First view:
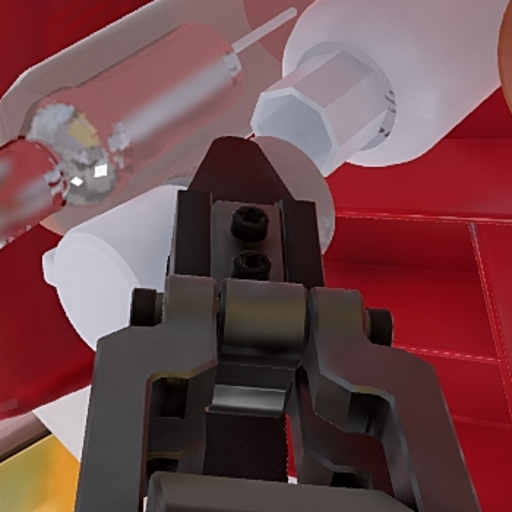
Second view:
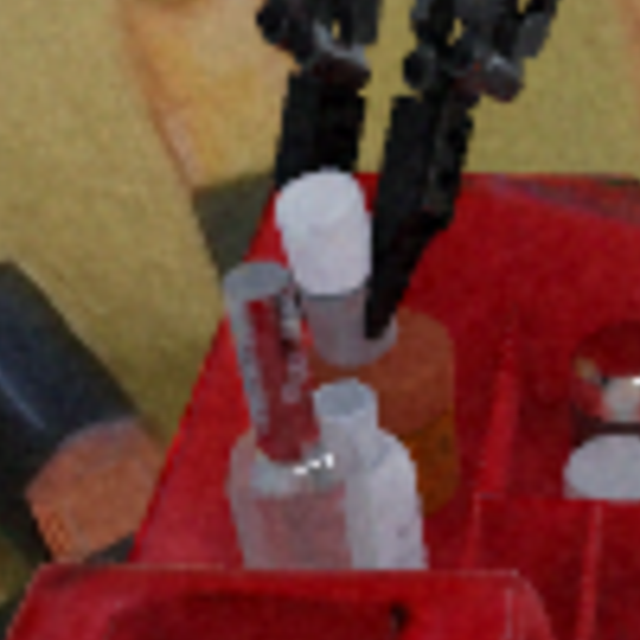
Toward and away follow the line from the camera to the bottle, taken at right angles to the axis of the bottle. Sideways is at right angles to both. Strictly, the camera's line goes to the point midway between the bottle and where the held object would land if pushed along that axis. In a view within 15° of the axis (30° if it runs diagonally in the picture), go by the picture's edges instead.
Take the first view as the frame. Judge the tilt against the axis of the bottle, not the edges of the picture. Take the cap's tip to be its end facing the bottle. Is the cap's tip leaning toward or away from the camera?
It's leaning toward the camera.
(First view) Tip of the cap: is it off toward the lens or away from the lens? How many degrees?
Toward the lens, 2°
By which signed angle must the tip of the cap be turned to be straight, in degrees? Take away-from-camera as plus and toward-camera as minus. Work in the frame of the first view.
+2°
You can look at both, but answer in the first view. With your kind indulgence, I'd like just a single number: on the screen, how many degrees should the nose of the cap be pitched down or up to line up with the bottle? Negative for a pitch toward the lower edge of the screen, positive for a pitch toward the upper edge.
+8°
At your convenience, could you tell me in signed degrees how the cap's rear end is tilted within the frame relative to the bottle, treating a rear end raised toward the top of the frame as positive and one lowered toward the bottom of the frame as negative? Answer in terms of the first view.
+8°
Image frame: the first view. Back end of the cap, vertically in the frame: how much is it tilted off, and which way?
8°, up
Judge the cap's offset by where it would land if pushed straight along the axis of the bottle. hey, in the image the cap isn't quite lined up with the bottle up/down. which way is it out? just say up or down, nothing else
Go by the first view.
down
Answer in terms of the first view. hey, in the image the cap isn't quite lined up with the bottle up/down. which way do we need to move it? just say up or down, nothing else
up
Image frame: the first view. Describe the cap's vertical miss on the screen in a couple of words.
Too far down
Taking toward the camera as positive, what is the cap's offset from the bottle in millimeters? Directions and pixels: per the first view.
3 mm
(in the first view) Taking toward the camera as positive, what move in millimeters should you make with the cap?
-3 mm
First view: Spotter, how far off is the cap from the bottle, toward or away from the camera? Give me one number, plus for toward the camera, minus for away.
+3 mm
